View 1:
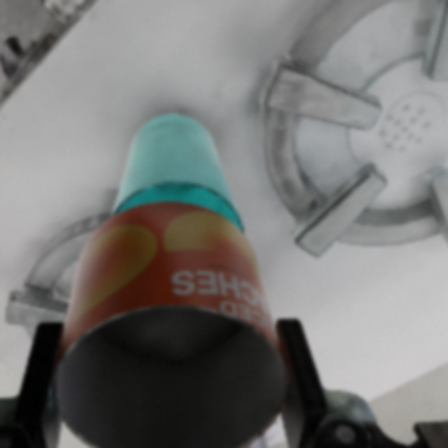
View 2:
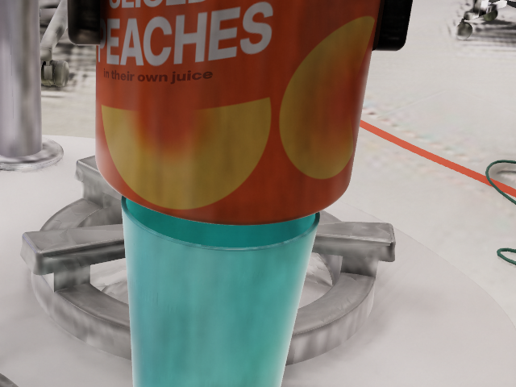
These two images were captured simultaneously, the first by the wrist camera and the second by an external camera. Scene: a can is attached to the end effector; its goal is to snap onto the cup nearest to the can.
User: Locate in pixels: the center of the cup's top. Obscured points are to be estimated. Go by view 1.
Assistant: (175, 243)

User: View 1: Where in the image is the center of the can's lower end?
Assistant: (168, 280)

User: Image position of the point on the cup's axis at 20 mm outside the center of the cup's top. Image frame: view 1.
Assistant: (177, 279)

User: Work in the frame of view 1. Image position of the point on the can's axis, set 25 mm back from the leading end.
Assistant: (169, 326)

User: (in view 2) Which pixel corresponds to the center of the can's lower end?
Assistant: (224, 163)

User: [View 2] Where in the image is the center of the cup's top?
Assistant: (221, 202)

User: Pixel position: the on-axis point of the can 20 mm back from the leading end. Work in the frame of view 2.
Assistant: (230, 90)

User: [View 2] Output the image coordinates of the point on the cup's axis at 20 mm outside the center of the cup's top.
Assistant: (228, 125)

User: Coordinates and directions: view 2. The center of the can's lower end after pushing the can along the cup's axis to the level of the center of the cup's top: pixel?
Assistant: (222, 180)

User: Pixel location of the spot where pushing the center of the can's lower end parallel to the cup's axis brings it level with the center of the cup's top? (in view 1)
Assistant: (168, 272)

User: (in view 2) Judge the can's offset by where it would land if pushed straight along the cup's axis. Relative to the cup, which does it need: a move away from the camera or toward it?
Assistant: toward

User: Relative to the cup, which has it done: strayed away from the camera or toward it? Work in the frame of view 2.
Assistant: away

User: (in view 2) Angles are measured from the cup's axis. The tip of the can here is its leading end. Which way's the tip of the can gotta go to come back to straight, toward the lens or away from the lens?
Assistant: Toward

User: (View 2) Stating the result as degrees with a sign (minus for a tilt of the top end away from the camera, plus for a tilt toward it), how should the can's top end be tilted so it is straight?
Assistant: -4°
